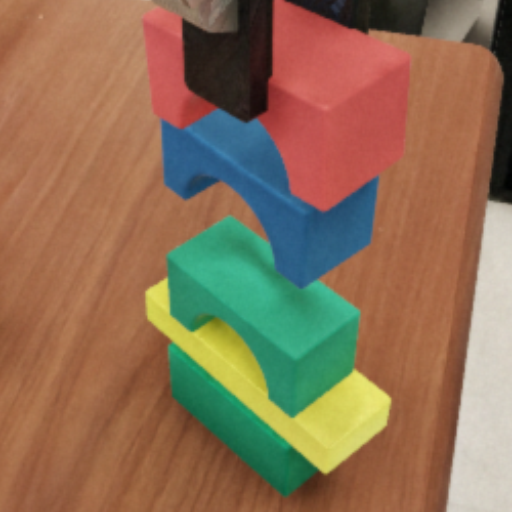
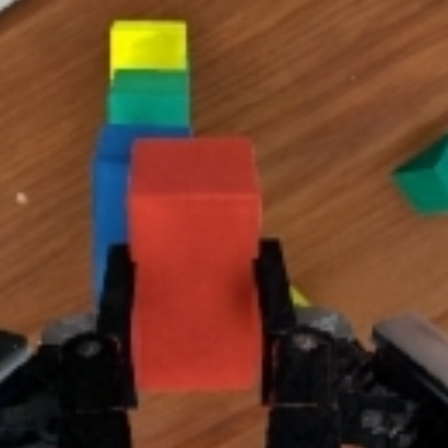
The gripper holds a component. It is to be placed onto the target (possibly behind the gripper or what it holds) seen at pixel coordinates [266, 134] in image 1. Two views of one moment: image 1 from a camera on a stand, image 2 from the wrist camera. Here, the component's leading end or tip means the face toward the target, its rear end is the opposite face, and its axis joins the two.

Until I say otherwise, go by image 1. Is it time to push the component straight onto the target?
No. Tilt the component's rear end 2° right and 2° closer to the camera, pivoting on its leading end. Twist it 3° clockwise, as seen from its rear end. Shift the component 22.7 mm farther from the camera. Then push it straight on.
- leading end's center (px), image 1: (273, 135)
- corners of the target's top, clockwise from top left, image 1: (156, 106), (232, 67), (383, 164), (306, 213)
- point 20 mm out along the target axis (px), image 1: (268, 75)
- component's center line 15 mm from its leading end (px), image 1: (272, 84)
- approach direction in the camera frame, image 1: [0.00, 0.73, 0.68]
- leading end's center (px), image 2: (193, 235)
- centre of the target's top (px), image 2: (141, 254)
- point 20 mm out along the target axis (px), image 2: (138, 292)
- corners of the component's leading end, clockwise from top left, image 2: (133, 136), (250, 134), (245, 319), (143, 321)
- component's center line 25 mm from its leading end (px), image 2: (194, 292)
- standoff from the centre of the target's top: 17.7 mm
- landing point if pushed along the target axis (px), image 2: (192, 204)
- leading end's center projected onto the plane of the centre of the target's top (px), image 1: (272, 188)
